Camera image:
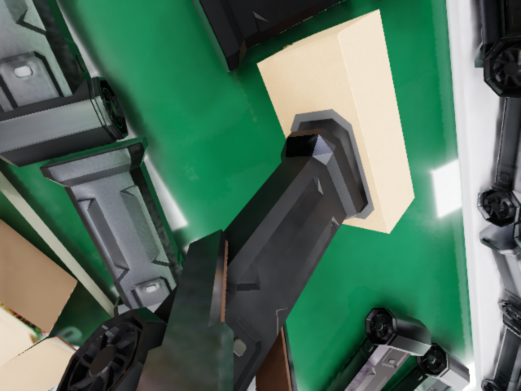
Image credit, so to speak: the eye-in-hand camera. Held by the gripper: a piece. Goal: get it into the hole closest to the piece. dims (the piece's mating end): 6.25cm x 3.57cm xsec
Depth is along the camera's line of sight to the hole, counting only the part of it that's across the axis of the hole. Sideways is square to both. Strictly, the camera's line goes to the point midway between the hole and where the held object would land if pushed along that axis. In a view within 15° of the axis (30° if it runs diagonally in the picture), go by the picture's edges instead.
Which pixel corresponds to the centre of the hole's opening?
[331, 168]

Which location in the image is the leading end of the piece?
[326, 173]

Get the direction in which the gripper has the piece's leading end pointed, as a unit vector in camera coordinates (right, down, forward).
[0.55, -0.67, 0.49]

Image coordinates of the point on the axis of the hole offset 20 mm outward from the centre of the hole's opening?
[312, 187]

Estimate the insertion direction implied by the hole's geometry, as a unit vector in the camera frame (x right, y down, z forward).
[0.66, -0.58, 0.48]

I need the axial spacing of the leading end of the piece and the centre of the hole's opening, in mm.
5 mm

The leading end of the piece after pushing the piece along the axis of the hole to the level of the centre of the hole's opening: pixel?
[330, 168]

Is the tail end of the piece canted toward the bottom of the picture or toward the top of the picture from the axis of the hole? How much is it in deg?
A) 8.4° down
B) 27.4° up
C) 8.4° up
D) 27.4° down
A

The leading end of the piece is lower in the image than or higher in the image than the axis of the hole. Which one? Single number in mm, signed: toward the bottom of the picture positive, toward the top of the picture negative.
0
